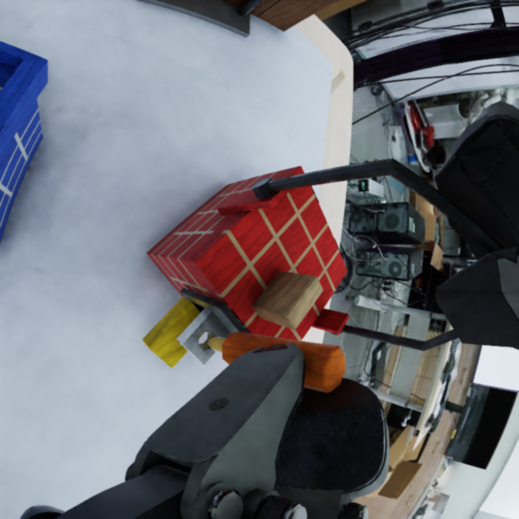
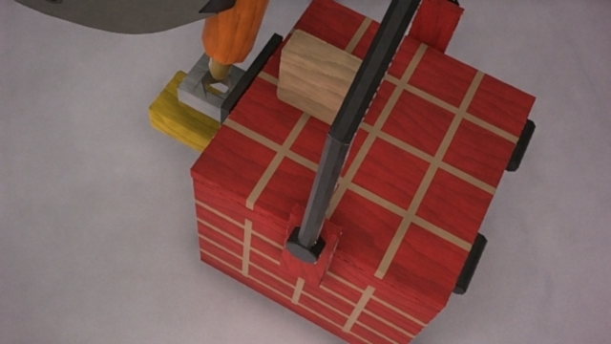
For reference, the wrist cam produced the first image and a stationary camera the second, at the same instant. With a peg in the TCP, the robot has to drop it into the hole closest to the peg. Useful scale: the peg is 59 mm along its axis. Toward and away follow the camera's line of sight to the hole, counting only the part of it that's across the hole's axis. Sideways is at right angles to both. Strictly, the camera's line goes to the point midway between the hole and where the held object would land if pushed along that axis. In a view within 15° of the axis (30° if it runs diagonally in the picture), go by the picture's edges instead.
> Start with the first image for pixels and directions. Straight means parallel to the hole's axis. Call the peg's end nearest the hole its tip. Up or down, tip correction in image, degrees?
Up 10°
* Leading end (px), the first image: (211, 342)
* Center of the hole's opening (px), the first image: (207, 340)
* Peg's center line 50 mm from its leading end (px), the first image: (310, 365)
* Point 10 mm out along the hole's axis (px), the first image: (219, 347)
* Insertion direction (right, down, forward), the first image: [-0.64, -0.07, 0.76]
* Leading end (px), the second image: (217, 75)
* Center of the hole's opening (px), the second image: (217, 81)
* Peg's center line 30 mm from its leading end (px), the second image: (236, 11)
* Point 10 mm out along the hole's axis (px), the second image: (216, 60)
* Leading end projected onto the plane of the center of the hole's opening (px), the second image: (217, 81)
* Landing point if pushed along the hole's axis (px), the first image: (207, 340)

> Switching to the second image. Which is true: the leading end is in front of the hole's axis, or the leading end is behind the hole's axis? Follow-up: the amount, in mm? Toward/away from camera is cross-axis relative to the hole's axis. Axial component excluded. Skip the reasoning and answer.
In front, 0.1 mm
